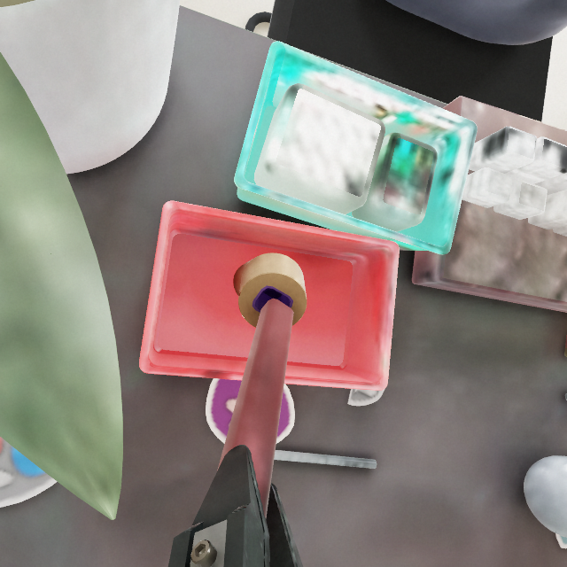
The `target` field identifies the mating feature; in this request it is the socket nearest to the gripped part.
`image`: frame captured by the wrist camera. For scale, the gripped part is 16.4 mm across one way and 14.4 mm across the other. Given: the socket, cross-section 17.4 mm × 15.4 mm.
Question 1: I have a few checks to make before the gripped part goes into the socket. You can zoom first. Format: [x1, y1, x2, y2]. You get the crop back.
[220, 260, 350, 390]
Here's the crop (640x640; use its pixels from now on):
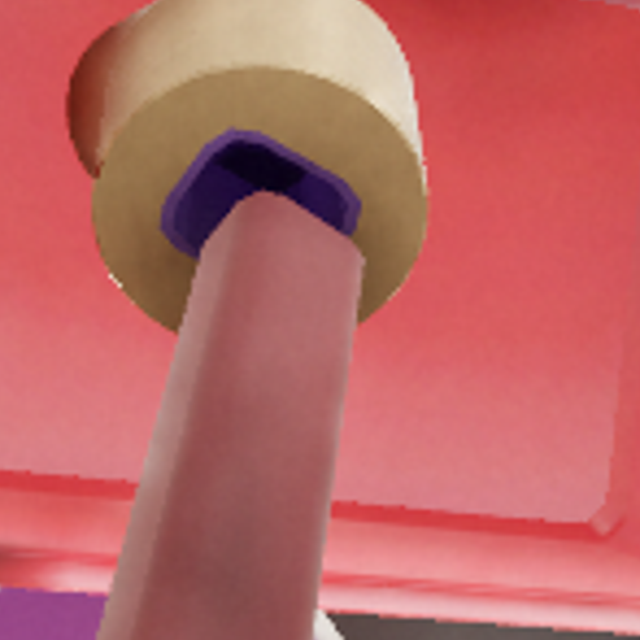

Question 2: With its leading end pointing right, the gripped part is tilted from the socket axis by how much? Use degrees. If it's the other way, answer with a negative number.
7

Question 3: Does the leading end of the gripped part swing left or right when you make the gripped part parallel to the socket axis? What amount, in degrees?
7° left

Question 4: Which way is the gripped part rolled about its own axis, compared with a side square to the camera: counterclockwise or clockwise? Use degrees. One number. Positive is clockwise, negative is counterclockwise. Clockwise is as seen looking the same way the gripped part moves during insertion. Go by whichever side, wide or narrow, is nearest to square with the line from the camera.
25

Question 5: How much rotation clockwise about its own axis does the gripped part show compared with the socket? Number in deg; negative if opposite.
2

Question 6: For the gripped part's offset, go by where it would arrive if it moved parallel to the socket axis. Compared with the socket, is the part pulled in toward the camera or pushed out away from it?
Pushed out

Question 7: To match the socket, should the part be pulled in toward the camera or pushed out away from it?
Pulled in

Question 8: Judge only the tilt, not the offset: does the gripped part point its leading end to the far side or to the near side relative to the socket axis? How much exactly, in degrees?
1° to the far side

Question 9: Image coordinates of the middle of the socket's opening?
(260, 215)

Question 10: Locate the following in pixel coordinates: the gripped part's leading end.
(281, 262)

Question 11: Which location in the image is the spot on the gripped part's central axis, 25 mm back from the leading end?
(255, 388)

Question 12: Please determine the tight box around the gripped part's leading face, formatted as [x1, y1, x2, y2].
[200, 191, 362, 330]

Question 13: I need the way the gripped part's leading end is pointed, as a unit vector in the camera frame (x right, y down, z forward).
[0.09, -0.45, 0.89]

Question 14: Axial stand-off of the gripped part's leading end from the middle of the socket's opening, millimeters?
3 mm

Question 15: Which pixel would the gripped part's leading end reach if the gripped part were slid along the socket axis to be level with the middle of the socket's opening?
(280, 249)
